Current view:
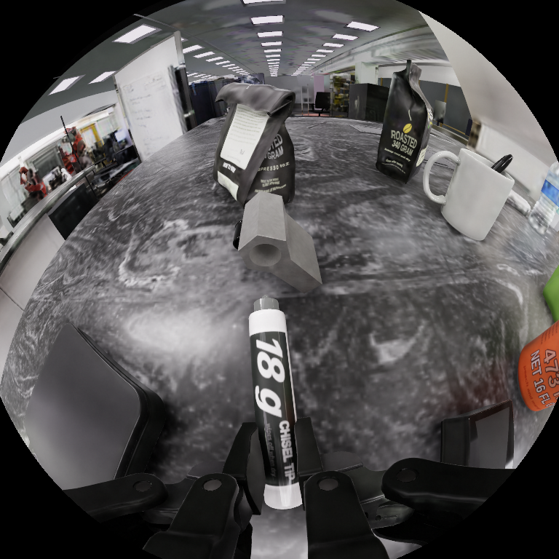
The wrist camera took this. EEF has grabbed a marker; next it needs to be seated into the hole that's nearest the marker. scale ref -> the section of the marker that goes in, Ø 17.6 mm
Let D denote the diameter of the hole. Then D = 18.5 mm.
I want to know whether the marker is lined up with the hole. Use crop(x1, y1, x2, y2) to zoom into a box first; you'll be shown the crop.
crop(170, 210, 400, 440)
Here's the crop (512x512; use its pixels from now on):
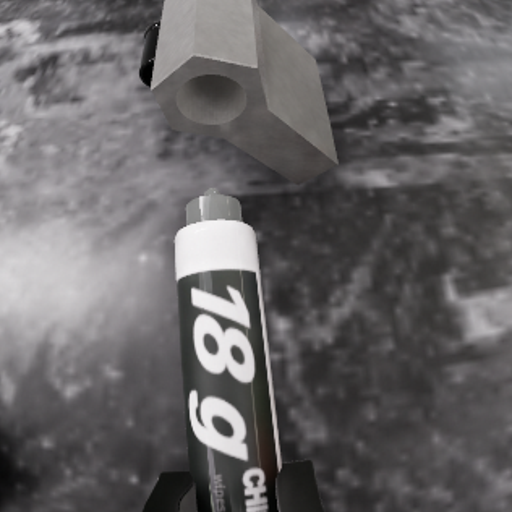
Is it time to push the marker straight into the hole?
Not yet. Swing the marker's tail end 4° left and 8° toward the camera, pivoting on its leading end. Move the marker 1.8 mm toward the camera. Then slide it straight in.
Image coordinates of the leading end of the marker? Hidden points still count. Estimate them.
(211, 188)
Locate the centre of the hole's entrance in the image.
(211, 100)
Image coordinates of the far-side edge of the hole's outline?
(211, 124)
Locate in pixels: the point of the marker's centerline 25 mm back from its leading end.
(220, 296)
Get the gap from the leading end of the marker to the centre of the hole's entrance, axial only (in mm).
26.6
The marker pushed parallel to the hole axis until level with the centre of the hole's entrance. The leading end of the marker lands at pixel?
(212, 105)
